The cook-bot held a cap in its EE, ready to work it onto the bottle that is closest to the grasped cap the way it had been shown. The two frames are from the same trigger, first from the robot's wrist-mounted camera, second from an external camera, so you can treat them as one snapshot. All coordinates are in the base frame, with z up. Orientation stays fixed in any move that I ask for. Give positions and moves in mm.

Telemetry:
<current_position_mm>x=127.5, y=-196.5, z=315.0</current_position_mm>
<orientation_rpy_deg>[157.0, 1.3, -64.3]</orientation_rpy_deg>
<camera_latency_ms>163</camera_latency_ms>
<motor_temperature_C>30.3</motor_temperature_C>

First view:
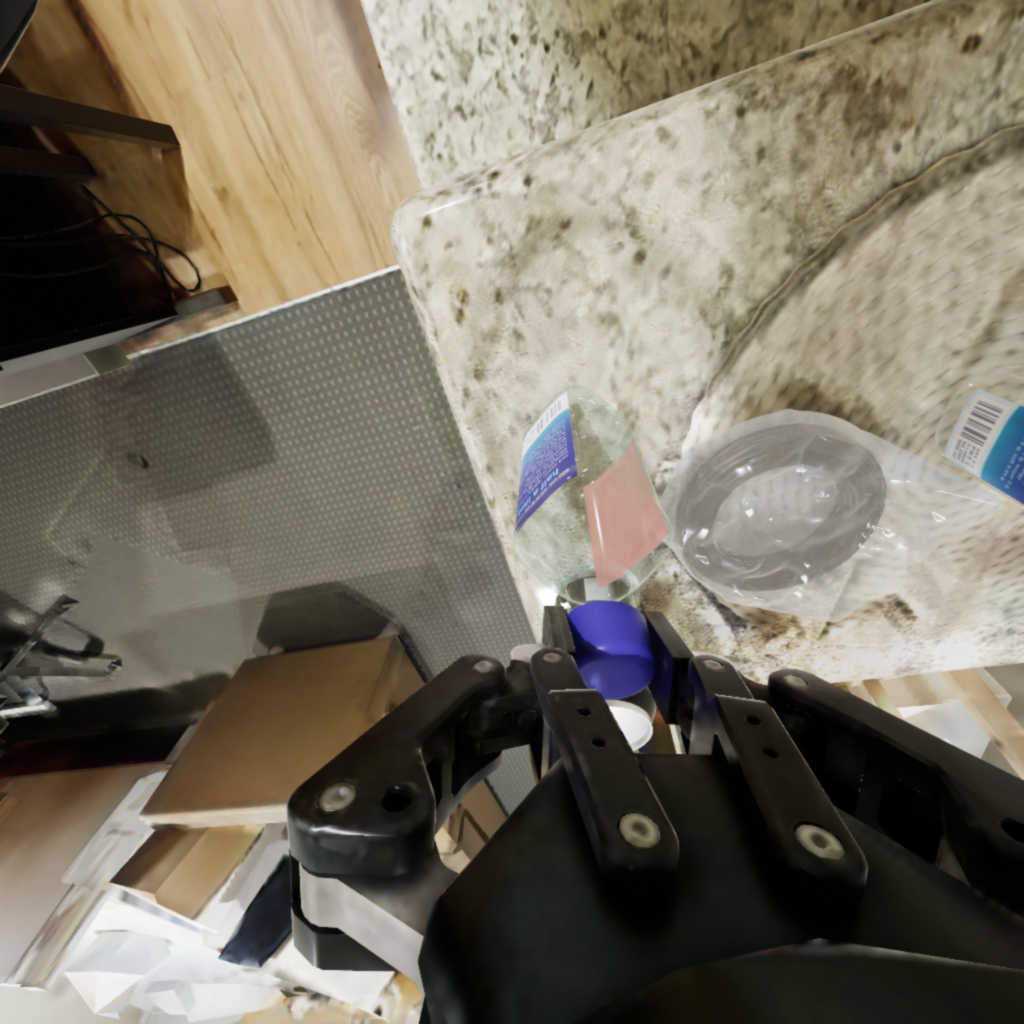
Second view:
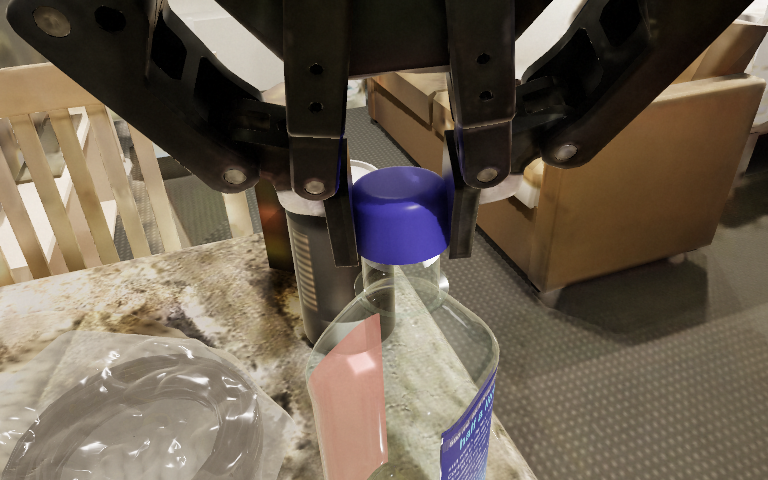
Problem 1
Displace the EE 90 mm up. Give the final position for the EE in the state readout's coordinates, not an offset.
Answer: x=127.5, y=-196.5, z=405.0

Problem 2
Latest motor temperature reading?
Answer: 30.3 C

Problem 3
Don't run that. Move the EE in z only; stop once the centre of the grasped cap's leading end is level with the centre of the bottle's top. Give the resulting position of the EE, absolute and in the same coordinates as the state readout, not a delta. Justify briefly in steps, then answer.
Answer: Now at x=127.5, y=-196.5, z=315.0
Move by x=0.0, y=0.0, z=-3.7
x: 127.5 + 0.0 = 127.5
y: -196.5 + 0.0 = -196.5
z: 315.0 - 3.7 = 311.3
Final answer: x=127.5, y=-196.5, z=311.3
